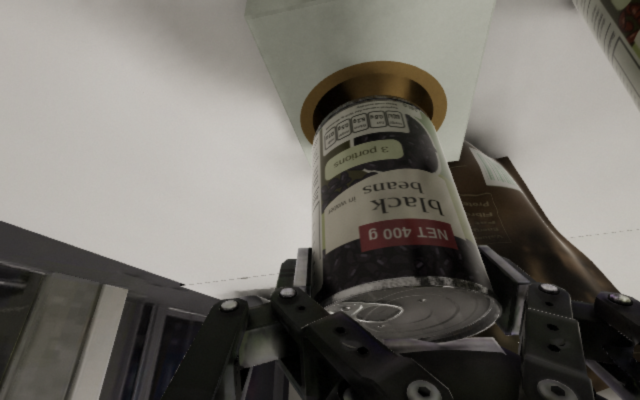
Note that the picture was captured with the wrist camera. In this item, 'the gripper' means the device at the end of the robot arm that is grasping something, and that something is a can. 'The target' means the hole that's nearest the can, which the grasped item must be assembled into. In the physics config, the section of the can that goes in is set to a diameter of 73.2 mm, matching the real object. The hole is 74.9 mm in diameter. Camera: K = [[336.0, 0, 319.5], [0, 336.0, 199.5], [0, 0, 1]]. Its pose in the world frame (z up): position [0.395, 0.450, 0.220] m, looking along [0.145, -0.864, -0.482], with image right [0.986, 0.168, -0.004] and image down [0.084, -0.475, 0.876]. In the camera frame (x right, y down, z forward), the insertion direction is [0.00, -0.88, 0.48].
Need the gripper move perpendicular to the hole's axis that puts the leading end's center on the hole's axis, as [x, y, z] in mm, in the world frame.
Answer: [1.3, -0.2, 0.0]
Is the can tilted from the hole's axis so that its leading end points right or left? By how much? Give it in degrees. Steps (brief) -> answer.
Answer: Leading end at (372,146)
50 mm back along its center line: (383,212)
If it were straight, that would be at (378,221)
The difference has a component of 5.2 px right
At about 1.95 px/mm, that's 5.2 / 1.95 = 2.7 mm
Its back end leans asin(2.7 / 50) = 3° that way, so its leading end points left
Answer: Left, 3 degrees
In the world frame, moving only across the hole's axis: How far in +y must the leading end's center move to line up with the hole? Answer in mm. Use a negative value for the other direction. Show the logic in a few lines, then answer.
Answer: Move right ≈ 1.1 mm, along [0.94, 0.35, 0.00]
Move away from the camera ≈ 0.6 mm, along [0.35, -0.94, 0.00]
y: 1.1 × 0.35 + 0.6 × -0.94 = -0.2 mm
Answer: -0.2
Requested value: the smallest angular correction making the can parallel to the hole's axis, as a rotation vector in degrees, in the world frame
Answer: [10, 1, 0]
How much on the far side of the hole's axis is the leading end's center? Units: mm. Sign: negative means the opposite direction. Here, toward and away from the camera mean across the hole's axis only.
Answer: -0.6
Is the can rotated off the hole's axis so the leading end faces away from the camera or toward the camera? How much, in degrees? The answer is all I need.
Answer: Away, 10 degrees
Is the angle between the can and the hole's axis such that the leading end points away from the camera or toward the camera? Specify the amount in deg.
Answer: Away, 10 degrees
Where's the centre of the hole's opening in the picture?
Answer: (371,121)
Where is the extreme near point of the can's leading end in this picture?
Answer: (366,95)
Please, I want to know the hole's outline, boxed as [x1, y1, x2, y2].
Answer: [312, 73, 433, 156]
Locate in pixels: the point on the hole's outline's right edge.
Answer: (433,113)
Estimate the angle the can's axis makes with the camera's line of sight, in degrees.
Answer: 43 degrees
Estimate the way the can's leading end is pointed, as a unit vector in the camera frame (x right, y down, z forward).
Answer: [-0.02, -0.78, 0.63]
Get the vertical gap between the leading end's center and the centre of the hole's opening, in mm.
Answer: 20.1 mm
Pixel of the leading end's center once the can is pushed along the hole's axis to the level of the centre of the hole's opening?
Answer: (369,120)
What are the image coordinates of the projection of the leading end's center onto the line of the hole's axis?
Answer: (374,146)
